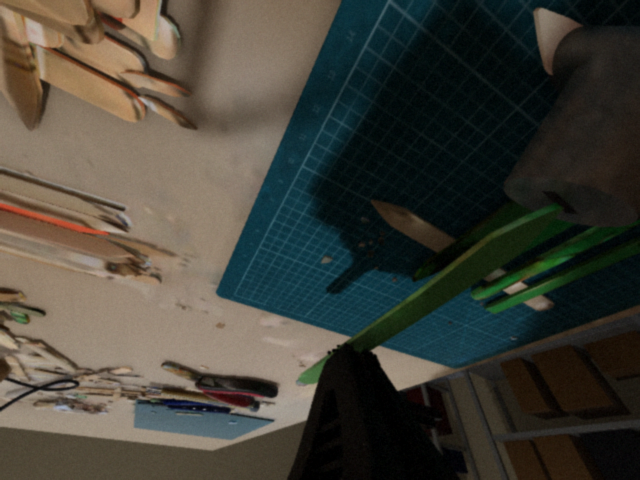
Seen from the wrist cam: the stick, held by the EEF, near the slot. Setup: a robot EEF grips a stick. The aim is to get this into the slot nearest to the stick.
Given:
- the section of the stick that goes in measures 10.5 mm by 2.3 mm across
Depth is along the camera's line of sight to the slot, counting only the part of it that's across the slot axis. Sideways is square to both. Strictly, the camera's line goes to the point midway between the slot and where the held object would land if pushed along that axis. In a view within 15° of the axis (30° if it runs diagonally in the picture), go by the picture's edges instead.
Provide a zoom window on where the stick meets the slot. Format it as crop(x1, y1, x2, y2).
crop(370, 140, 620, 390)
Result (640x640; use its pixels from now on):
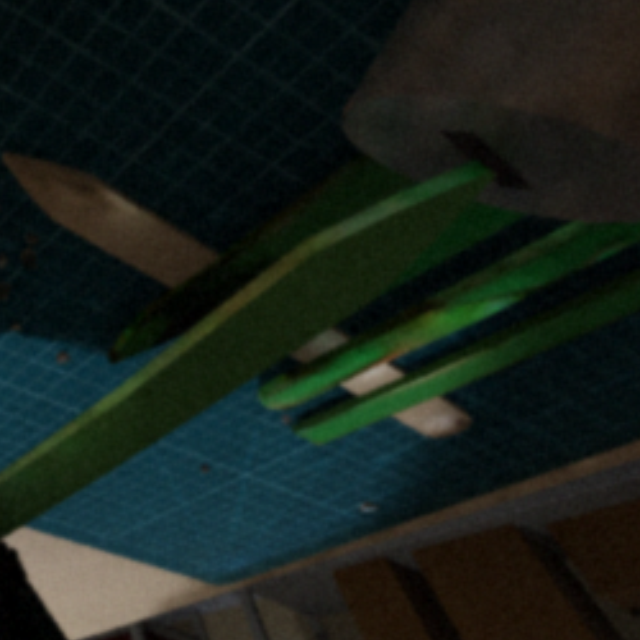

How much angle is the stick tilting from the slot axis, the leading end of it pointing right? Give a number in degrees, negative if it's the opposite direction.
22

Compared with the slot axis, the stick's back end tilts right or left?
Left

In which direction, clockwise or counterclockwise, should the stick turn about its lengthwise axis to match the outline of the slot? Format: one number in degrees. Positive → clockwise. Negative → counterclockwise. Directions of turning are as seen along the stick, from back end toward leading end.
3

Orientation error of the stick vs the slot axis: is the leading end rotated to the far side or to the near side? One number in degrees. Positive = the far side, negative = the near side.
-15

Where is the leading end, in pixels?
(486, 167)

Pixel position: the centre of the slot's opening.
(486, 160)

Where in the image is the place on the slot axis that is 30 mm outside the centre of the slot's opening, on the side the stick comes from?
(304, 433)

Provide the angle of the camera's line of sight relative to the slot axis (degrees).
69°

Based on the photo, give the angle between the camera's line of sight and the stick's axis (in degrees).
85°

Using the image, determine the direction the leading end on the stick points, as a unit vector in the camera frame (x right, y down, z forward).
[0.54, -0.66, -0.53]

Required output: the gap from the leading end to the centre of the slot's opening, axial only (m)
0.0008 m

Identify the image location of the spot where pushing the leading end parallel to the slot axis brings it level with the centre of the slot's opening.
(491, 159)

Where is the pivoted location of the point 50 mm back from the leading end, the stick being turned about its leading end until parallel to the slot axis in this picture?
(190, 607)

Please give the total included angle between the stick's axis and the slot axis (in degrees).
27°

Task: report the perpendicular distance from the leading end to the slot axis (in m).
0.0007 m
